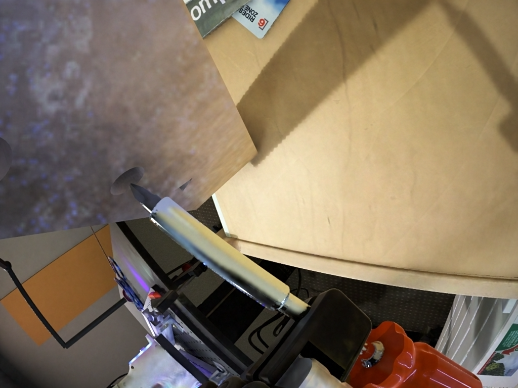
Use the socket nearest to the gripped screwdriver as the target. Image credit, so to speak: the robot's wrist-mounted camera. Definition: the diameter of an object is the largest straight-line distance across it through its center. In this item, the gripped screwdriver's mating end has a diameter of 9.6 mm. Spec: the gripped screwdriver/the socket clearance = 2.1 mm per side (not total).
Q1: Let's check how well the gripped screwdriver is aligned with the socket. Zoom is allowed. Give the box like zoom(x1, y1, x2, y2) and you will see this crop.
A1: zoom(70, 140, 210, 280)
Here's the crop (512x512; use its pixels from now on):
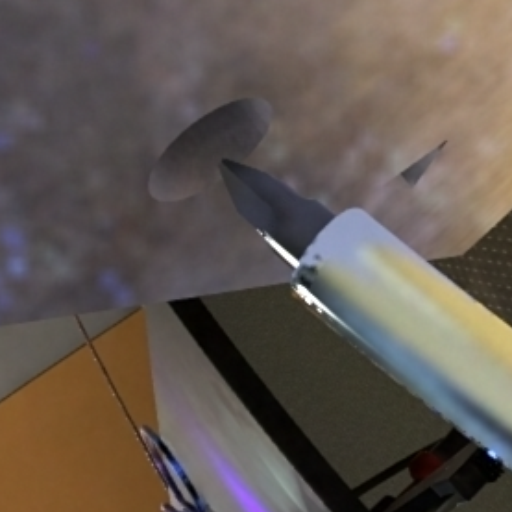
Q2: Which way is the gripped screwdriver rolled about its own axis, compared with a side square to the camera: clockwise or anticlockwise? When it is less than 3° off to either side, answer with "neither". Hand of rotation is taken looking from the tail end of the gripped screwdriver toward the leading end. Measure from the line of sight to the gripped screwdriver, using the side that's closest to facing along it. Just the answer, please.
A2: Anticlockwise
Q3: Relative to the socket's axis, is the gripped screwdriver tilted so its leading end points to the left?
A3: Yes
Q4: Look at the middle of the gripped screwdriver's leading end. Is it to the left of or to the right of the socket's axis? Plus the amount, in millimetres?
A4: 0 mm
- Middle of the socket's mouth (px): (211, 150)
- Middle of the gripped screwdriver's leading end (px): (222, 162)
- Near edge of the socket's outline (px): (192, 123)
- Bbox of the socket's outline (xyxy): [148, 97, 272, 201]
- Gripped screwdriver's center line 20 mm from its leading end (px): (388, 303)
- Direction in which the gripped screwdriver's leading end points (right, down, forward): [-0.80, -0.60, 0.00]
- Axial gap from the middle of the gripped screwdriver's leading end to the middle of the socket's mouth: 2 mm
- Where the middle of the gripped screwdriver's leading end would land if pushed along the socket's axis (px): (212, 148)
